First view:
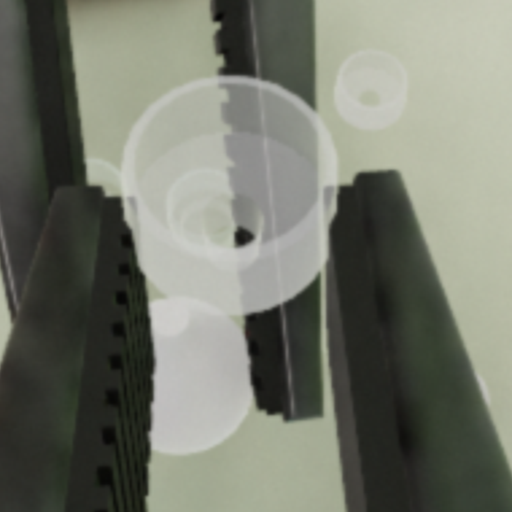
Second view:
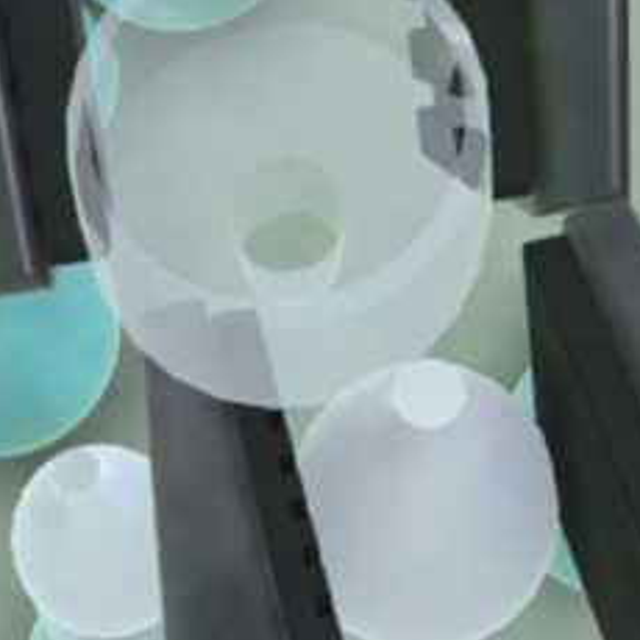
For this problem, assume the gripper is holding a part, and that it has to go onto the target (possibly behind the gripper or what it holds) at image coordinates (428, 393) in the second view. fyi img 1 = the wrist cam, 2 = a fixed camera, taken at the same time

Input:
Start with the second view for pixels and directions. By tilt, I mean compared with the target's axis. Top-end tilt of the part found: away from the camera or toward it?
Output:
The top end is tilted 4° toward the camera.

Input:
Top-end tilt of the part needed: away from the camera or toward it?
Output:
The top end needs tilting 4° away from the camera.

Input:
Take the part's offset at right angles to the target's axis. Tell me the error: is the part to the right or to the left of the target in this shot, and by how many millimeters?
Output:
To the left, 8 millimeters
